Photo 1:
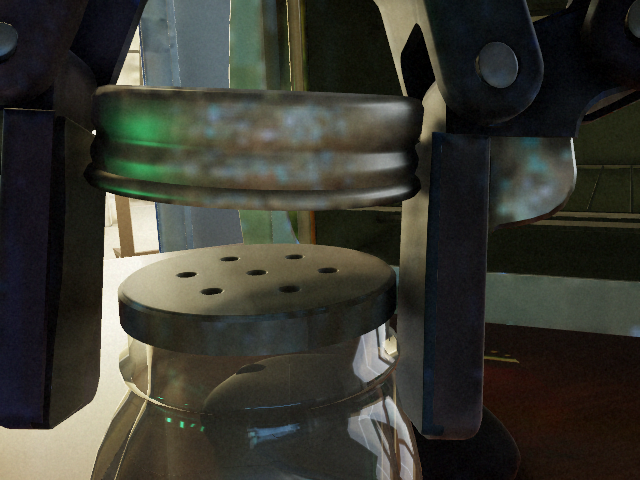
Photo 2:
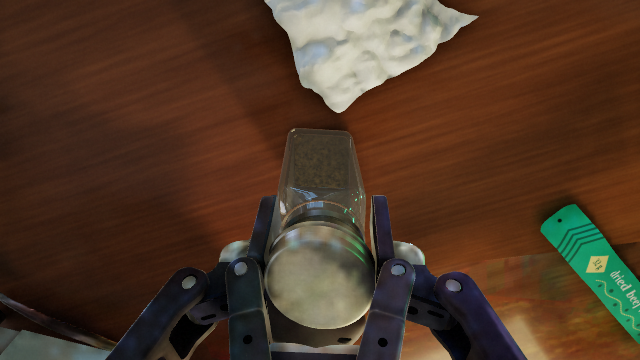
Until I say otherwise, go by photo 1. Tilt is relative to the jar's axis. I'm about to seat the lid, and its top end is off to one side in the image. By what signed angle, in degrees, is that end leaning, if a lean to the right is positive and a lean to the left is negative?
5°
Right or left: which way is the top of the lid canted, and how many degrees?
Right, 5 degrees
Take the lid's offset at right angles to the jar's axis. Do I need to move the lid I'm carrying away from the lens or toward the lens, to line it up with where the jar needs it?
I need to move it away from the lens.
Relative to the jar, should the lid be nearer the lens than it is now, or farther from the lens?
Farther
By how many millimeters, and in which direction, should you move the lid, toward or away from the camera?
4.7 mm away from the camera
